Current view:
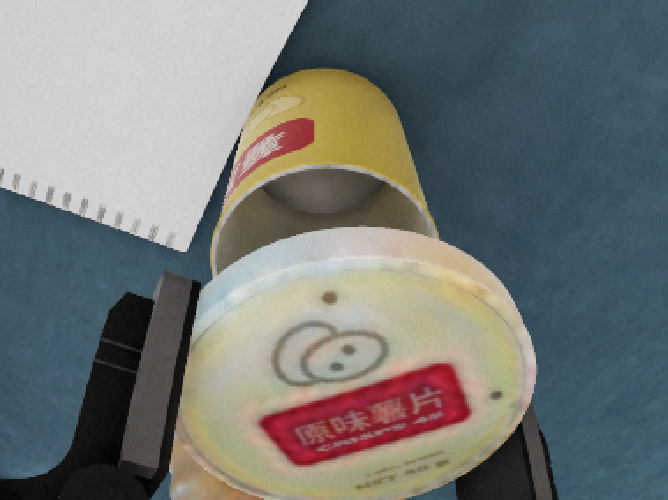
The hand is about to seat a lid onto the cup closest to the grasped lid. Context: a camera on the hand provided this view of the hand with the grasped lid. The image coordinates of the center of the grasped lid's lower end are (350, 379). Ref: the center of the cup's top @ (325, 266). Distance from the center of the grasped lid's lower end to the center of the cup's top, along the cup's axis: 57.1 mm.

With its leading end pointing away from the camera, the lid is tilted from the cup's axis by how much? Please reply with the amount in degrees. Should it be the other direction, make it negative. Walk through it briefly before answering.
If it were straight, the lid would be seen about 48° from end-on
It's seen about 47° from end-on
Its tail end leans 48 - 47 = 1° nearer to the camera, so its leading end points further from the camera
Answer: +1
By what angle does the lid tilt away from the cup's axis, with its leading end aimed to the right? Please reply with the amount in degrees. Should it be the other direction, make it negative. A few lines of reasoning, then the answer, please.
Leading end at (350, 379)
10 mm back along its center line: (355, 418)
If it were straight, that would be at (353, 419)
The difference has a component of 1.8 px to the right
At about 5.35 px/mm, that's 1.8 / 5.35 = 0.3 mm
Its tail end leans asin(0.3 / 10) = 2° that way, so its leading end points to the left
Answer: -2
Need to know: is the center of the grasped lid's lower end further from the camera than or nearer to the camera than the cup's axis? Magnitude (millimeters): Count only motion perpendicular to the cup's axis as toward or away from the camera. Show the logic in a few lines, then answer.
Leading end at (350, 379), cup at (325, 266)
Gap along the axis ≈ 57.1 mm
Pushed straight on, it lands at (339, 222)
Its miss has a component of 43.4 px nearer to the camera
Scale that way ≈ 2.91 px/mm
Offset = 43.4 / 2.91 = 14.9 mm
Answer: 14.9 mm nearer
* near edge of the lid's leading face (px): (345, 226)
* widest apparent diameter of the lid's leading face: 353 px
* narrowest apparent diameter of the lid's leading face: 250 px
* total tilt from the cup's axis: 2 degrees
